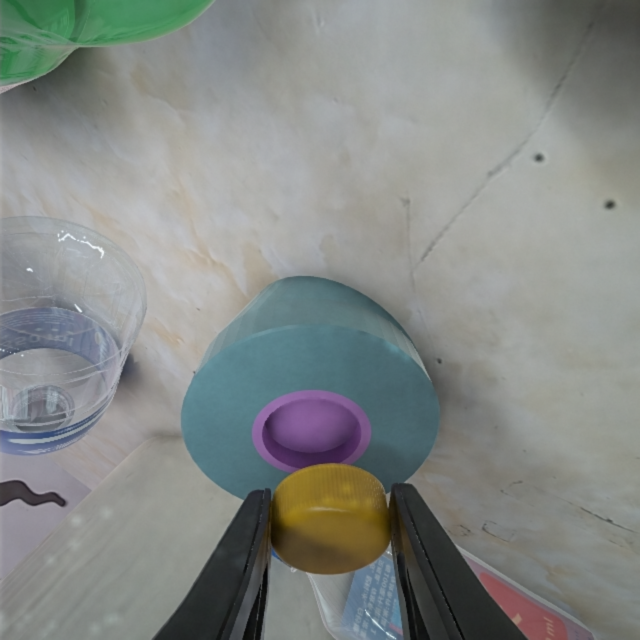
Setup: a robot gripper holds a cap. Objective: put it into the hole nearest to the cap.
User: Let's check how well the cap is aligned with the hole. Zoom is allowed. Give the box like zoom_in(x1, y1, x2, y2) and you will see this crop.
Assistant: zoom_in(200, 330, 450, 580)
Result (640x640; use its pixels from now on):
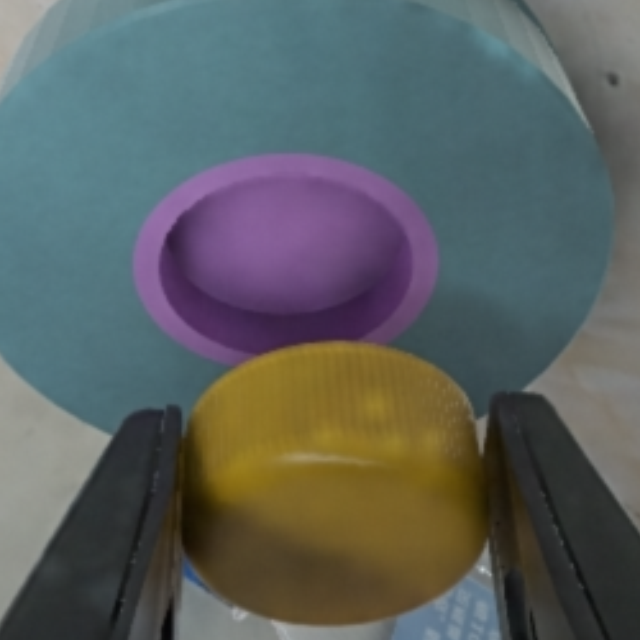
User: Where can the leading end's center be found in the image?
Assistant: (330, 439)
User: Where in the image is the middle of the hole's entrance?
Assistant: (286, 271)
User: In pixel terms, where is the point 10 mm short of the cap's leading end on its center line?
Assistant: (336, 538)
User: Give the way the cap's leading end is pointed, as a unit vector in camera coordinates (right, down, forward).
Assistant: [-0.03, -0.48, 0.87]
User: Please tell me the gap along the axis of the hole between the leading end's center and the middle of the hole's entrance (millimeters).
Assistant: 20.8 mm
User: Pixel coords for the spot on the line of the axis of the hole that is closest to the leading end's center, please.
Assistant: (288, 429)
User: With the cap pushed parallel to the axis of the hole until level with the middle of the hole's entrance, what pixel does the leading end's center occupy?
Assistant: (322, 281)
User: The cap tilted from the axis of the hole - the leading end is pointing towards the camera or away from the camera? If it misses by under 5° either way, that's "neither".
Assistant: neither
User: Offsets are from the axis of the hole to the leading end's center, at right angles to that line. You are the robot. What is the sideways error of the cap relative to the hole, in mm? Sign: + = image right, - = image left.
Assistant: +4.3 mm
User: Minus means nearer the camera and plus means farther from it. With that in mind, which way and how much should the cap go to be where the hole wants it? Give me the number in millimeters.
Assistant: -1.9 mm
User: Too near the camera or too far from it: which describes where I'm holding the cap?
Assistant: Too far from it.
